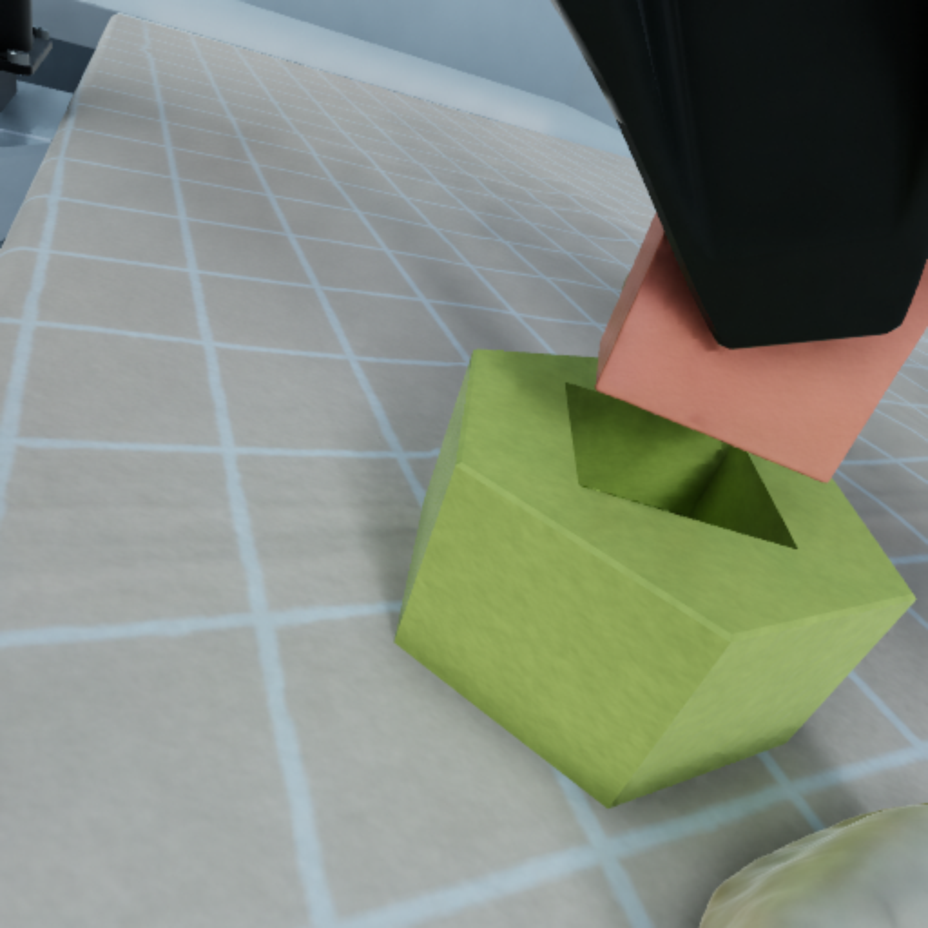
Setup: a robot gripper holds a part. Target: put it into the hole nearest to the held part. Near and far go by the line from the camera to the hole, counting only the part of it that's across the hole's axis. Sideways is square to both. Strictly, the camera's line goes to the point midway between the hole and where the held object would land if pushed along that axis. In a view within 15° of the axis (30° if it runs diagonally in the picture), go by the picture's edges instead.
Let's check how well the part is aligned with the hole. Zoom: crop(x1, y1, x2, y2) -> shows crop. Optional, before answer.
crop(438, 220, 928, 710)
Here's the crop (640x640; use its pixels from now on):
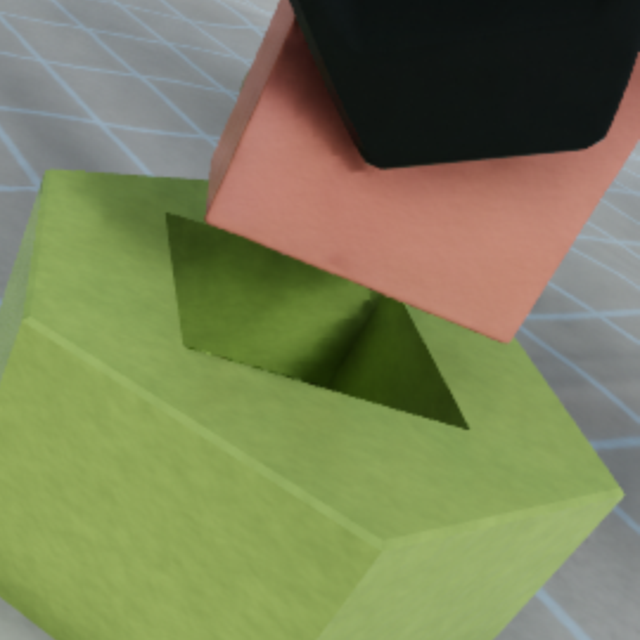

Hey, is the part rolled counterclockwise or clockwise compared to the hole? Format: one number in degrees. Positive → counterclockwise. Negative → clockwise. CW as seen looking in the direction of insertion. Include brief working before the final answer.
Across its bottom, its midline runs from (205, 189) to (471, 294)
Matched to the hole, that would run from (207, 196) to (462, 285)
So it's rolled about 11° clockwise
=> -11

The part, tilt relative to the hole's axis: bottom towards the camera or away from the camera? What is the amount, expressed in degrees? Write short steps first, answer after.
Bottom at (337, 241)
10 mm back along its center line: (375, 167)
If it were straight, that would be at (376, 170)
The difference has a component of 3.2 px away from the camera
At about 2.3 px/mm, that's 3.2 / 2.3 = 1.4 mm
Its top leans asin(1.4 / 10) = 8° that way, so its bottom points towards the camera
=> 8° towards

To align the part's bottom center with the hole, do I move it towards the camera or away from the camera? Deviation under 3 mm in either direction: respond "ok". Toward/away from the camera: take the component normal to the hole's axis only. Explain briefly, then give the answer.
Bottom at (337, 241), hole at (301, 309)
Gap along the axis ≈ 10.5 mm
Pushed straight in, it lands at (299, 309)
Its miss has a component of 0.9 px towards the camera
Scale that way ≈ 3.21 px/mm
Offset = 0.9 / 3.21 = 0.3 mm
=> ok

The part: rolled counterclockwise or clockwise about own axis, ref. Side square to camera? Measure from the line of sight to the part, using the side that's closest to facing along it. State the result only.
Counterclockwise
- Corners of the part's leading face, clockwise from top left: (209, 162), (441, 254), (510, 348), (200, 224)
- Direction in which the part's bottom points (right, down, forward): [-0.32, 0.86, 0.40]
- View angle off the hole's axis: 66°
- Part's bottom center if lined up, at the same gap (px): (339, 241)
